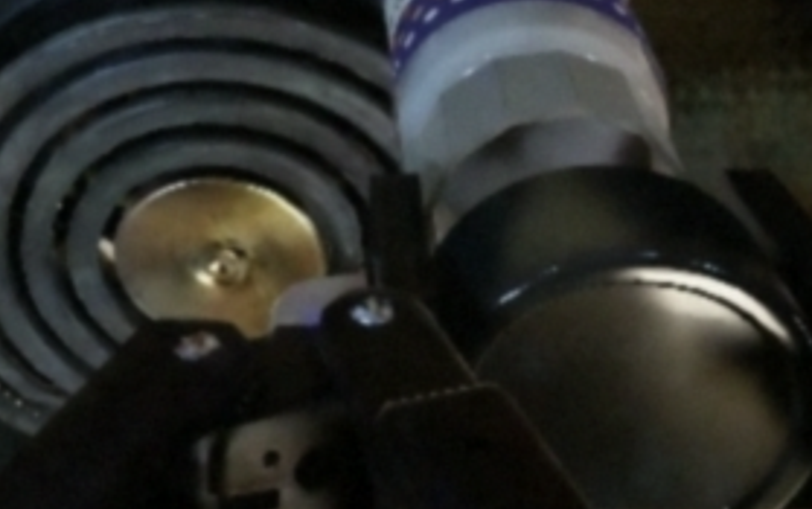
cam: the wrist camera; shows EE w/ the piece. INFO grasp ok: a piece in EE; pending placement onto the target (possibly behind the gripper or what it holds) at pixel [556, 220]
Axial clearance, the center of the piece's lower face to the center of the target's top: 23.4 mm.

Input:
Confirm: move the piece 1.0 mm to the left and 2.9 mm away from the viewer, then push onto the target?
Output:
No. Tilt the piece's tail end 6° away from the viewer, pivoting on its leading end. Then make that move, and slide it straight on.
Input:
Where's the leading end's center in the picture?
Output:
[590, 312]
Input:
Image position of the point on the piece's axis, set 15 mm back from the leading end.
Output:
[615, 389]
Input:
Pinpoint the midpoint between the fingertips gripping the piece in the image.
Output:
[563, 228]
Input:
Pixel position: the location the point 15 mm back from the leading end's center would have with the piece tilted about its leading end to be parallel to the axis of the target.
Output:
[615, 399]
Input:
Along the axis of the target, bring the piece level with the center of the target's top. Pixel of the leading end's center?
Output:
[558, 203]
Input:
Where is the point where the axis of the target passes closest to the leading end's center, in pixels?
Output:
[587, 330]
